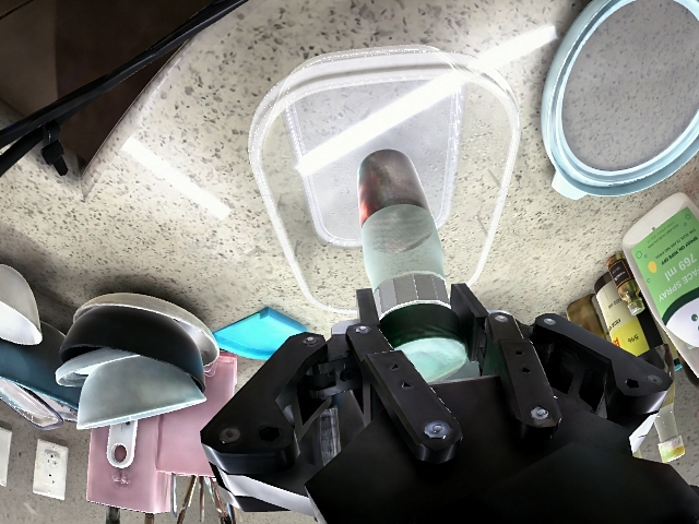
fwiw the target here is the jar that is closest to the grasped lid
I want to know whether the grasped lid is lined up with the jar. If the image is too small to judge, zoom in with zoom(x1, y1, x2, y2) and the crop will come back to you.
zoom(340, 280, 490, 430)
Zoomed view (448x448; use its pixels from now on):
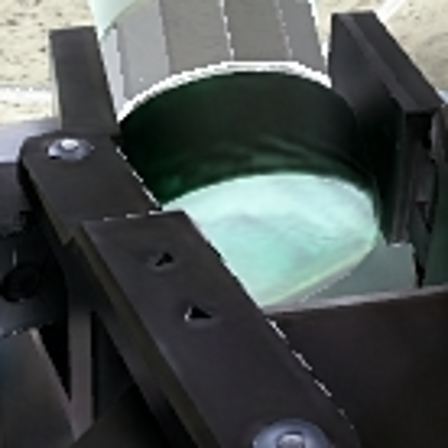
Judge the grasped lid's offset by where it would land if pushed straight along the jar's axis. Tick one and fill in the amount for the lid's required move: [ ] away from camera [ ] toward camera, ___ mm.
Away from camera, 3.0 mm
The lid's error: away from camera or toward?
Toward the camera.
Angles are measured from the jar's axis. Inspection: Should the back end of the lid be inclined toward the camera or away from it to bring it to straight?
The back end should be inclined 12° away from the camera.
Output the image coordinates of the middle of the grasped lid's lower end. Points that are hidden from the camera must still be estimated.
(228, 158)
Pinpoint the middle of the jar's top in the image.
(224, 116)
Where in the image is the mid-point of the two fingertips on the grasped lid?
(210, 68)
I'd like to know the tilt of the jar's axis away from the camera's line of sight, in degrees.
65°
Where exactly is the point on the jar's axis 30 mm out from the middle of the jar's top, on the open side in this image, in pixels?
(256, 295)
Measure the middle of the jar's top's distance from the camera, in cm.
17.3 cm
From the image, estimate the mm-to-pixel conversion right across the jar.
6.3
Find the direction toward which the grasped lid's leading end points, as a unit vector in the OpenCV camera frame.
[-0.04, -0.67, 0.74]
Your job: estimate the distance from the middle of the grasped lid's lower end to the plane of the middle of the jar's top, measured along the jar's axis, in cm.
0.85 cm
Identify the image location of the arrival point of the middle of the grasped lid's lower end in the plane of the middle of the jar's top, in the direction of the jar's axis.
(219, 109)
